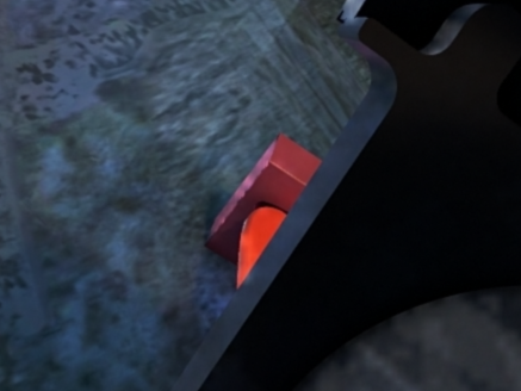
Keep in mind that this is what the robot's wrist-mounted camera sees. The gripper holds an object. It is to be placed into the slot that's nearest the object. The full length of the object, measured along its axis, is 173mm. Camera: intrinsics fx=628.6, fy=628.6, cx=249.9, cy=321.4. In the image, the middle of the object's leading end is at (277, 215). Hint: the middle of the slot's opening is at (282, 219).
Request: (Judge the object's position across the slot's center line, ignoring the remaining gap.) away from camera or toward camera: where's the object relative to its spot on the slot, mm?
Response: toward camera, 2 mm

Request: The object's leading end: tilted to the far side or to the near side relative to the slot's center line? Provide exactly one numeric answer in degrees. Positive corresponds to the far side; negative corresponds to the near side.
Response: 2

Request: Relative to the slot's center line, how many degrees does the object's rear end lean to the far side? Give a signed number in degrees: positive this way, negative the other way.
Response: -2

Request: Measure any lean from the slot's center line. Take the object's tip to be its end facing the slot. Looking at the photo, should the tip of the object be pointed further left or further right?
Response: It should be pointed further right.

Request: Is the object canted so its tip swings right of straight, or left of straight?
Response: Left

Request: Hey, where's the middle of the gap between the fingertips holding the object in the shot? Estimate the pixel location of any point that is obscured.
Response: (250, 361)

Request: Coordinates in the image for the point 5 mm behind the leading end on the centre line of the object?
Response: (276, 224)

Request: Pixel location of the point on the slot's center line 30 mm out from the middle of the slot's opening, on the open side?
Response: (265, 273)

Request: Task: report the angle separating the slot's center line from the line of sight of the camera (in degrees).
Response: 40 degrees

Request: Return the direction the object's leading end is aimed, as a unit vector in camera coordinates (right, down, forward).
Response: [0.14, -0.73, 0.67]

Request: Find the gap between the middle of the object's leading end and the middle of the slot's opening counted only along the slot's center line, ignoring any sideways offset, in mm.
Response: 1 mm

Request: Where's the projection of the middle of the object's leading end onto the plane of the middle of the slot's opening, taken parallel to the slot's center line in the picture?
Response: (278, 213)
